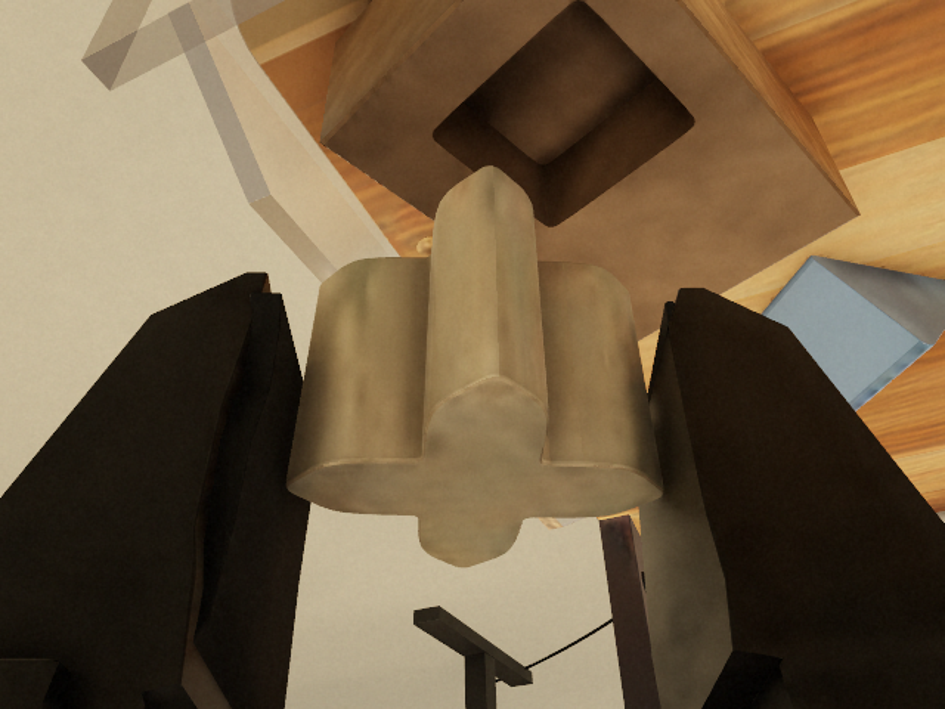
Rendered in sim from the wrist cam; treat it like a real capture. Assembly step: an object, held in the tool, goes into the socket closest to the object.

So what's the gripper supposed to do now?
Roll the object 4.3 degrees counterclockwise, as seen from its tail end. Shift the object 12.3 mm right and 1.8 mm away from the camera. Then push it straight in.

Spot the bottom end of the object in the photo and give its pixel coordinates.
(475, 290)

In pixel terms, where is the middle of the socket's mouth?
(563, 129)

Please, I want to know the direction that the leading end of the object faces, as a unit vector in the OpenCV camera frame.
[0.00, -0.78, 0.63]

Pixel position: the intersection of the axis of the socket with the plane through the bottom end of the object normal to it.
(589, 289)

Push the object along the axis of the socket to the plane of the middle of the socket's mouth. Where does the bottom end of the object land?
(469, 129)

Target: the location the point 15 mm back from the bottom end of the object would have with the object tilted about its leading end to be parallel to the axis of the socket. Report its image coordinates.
(479, 405)
